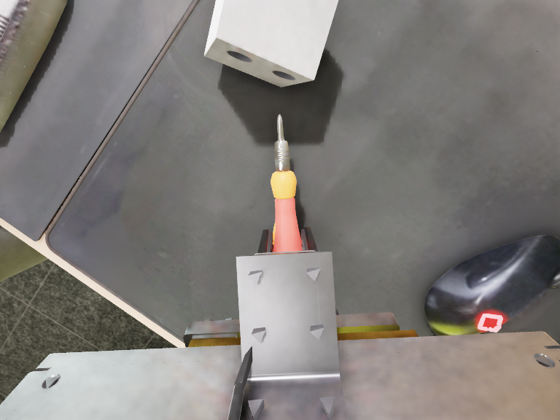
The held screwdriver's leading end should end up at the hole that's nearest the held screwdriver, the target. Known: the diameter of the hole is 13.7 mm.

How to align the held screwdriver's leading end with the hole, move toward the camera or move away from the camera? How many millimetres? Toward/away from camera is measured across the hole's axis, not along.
Can't tell exactly from this view: somewhere between 7.0 mm toward and 4.0 mm away. I'd look again from closer, or from another side.
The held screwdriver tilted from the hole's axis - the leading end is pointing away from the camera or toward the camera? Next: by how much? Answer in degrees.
away, 2°
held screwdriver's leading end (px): [279, 114]
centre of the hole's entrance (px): [283, 75]
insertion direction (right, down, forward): [0.29, -0.93, -0.22]
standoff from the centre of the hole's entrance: 22.1 mm
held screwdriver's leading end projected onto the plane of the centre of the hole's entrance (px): [289, 77]
